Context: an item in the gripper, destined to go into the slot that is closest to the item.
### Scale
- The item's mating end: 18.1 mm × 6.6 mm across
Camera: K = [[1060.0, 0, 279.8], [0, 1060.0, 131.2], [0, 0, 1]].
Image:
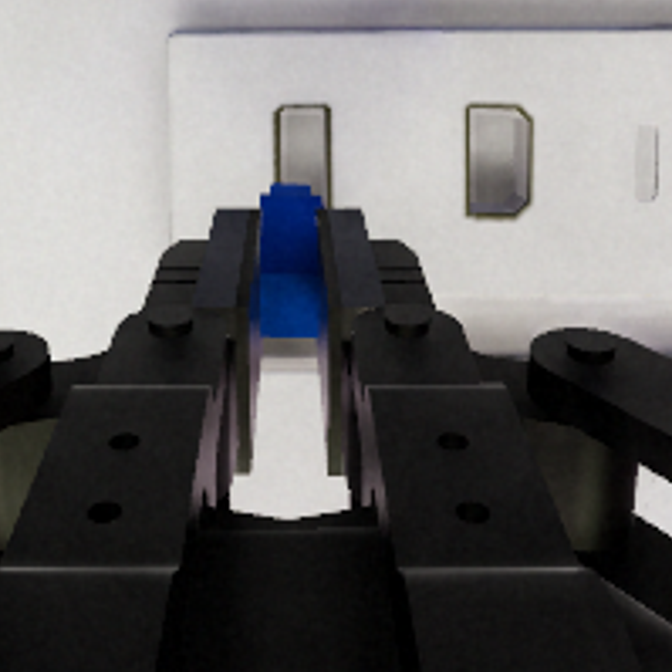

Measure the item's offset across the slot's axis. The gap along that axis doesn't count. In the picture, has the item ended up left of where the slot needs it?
Yes
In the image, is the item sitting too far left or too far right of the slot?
Left
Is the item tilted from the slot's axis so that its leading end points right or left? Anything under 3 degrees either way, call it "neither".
neither
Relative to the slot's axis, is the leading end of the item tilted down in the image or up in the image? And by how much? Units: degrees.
up, 11 degrees
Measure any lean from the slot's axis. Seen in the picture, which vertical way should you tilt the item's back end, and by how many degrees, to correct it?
Up, 11°
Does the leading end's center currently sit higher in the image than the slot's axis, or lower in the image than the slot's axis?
lower
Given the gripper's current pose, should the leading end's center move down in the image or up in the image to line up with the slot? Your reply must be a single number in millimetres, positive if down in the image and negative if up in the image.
-7.8
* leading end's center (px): (290, 235)
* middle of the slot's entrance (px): (303, 162)
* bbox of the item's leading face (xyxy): [270, 182, 311, 286]
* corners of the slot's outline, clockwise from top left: (280, 109), (325, 108), (326, 215), (281, 216)
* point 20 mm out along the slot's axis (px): (306, 178)
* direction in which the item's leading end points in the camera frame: [0.00, -0.28, 0.96]
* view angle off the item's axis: 22 degrees
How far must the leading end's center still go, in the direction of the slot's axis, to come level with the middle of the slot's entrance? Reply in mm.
Hard to tell when looking along the axis: about 12 to 33 mm. A look from the side would help.
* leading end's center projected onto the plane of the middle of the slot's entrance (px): (288, 203)
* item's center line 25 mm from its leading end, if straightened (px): (293, 271)
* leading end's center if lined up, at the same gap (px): (308, 187)
